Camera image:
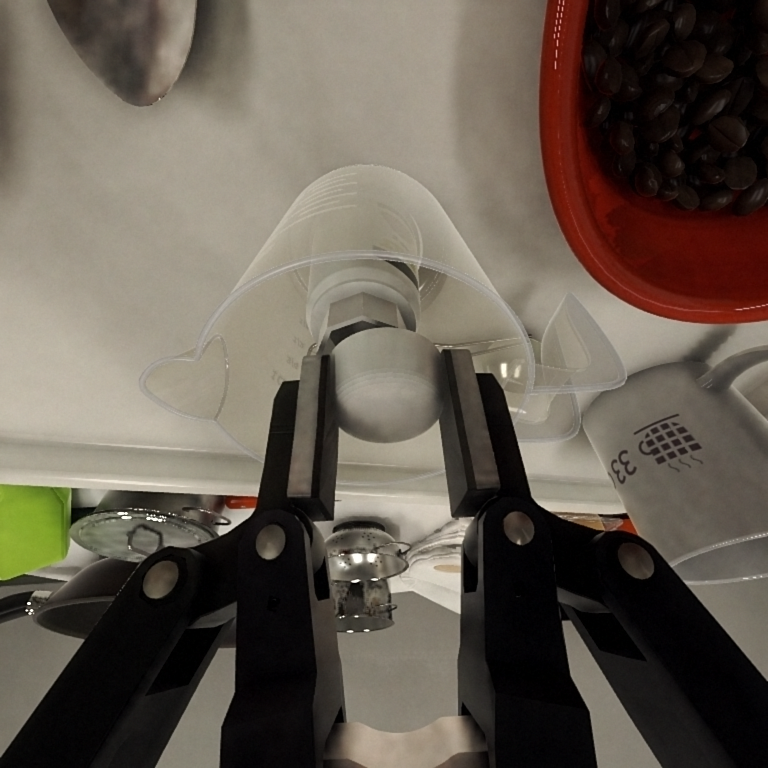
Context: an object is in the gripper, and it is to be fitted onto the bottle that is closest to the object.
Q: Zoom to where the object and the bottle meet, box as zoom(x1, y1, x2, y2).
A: zoom(320, 240, 530, 450)
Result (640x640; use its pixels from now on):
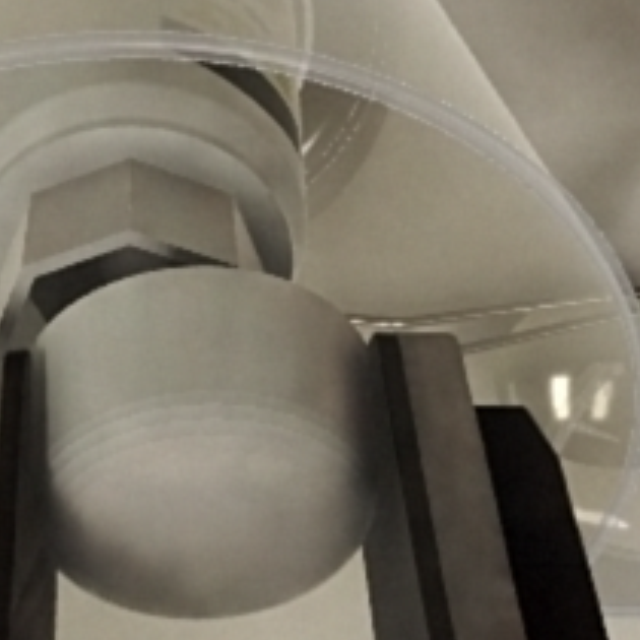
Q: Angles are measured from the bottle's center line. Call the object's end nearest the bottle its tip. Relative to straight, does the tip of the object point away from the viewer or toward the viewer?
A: toward
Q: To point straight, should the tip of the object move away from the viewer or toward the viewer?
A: away
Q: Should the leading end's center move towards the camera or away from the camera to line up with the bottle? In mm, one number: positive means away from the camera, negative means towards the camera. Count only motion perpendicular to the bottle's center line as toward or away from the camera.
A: -1.9
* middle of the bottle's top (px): x=131, y=348
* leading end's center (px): x=197, y=401
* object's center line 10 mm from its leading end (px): x=202, y=488
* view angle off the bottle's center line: 41°
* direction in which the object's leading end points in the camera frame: [-0.04, -0.77, 0.64]
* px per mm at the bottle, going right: 10.8
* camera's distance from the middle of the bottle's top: 10.0 cm
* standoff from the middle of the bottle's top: 5.1 mm
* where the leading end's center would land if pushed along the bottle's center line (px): x=195, y=363
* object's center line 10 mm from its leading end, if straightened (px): x=201, y=483
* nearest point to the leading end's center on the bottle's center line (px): x=131, y=386
